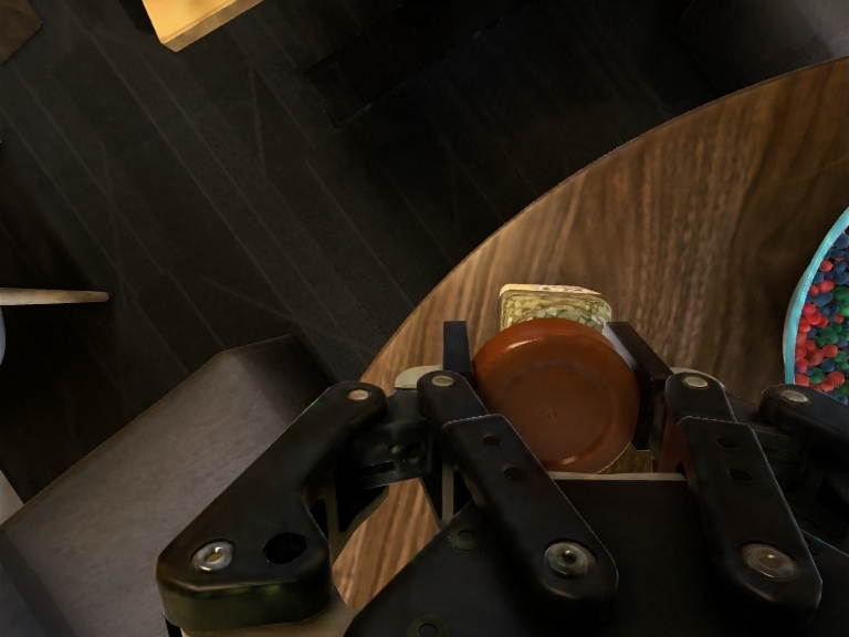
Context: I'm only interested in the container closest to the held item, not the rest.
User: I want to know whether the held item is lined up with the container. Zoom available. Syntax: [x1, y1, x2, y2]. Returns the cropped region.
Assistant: [400, 260, 680, 540]
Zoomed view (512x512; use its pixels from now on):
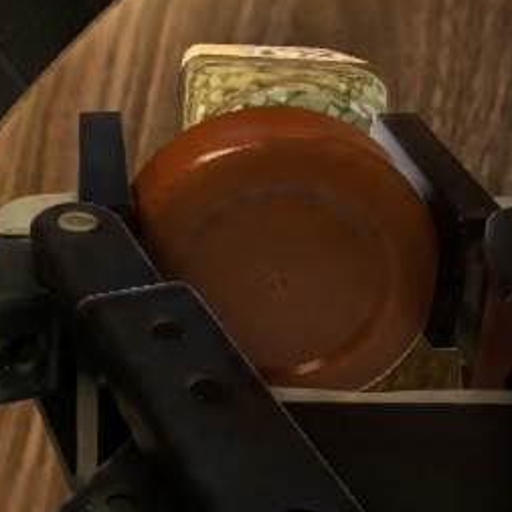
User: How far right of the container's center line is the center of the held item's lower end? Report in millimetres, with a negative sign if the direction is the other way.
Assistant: -7
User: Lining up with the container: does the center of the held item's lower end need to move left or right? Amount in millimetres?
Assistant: 7 mm right
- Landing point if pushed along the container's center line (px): (252, 208)
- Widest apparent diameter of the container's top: 214 px
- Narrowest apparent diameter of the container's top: 203 px
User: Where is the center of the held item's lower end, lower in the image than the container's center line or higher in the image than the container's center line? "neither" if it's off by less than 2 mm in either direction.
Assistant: Lower
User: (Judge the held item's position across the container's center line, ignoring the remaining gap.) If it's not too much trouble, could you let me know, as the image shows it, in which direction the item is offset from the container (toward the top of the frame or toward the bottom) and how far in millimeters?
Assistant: Toward the bottom of the frame, 4 mm
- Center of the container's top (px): (292, 186)
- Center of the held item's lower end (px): (264, 245)
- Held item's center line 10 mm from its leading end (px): (276, 278)
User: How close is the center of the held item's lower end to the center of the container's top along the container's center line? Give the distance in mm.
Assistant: Hard to tell when looking along the axis: probably 20 to 39 mm. A side view would settle it.
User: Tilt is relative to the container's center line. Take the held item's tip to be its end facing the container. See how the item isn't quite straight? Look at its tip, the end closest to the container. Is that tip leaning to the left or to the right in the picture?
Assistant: Left
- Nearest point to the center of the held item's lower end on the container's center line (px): (312, 219)
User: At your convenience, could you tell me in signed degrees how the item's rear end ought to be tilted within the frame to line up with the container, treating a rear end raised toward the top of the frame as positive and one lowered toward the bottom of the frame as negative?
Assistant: +14°
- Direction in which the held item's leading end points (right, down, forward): [0.04, -0.33, 0.94]
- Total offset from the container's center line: 8 mm
